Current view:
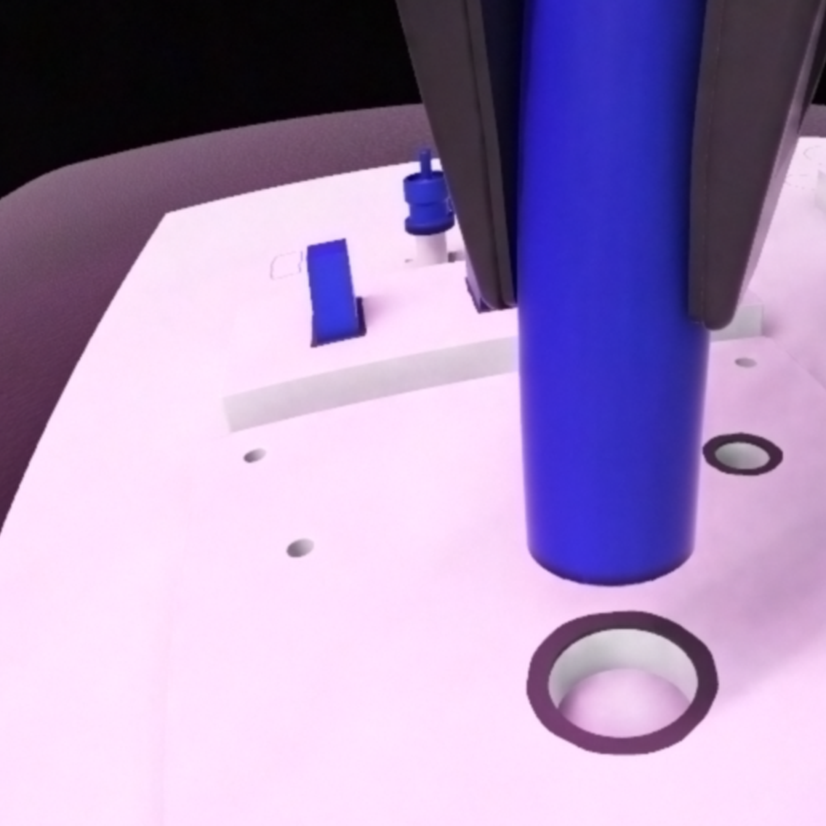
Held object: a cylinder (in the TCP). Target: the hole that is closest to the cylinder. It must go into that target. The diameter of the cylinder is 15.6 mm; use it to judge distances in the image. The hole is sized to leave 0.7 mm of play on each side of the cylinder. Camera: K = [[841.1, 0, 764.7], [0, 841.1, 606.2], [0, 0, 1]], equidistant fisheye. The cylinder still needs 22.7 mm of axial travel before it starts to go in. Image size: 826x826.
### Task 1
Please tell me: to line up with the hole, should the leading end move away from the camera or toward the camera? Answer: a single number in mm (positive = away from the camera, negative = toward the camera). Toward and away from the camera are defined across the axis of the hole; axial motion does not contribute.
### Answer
3.5

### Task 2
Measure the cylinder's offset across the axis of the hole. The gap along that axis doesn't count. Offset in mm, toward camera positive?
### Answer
3.5 mm

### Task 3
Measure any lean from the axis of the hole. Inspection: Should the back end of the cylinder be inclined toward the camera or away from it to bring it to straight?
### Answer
The back end should be inclined 7.1° toward the camera.

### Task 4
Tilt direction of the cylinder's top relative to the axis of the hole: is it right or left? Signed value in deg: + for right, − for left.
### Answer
1.3

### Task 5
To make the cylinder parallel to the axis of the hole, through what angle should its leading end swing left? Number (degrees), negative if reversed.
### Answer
-1.3

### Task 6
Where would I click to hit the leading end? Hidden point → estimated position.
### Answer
x=611, y=541

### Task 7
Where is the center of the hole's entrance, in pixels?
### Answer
x=622, y=677

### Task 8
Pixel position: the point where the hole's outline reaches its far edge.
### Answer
x=620, y=624

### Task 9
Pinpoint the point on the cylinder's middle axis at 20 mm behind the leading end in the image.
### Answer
x=614, y=332

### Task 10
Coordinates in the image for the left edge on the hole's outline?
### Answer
x=547, y=680

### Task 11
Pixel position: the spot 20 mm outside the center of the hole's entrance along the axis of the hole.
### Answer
x=618, y=540

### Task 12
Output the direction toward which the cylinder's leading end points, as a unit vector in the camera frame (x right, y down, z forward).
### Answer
[-0.10, 0.80, 0.59]

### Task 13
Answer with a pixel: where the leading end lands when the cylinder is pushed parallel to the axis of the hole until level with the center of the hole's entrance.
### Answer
x=617, y=701
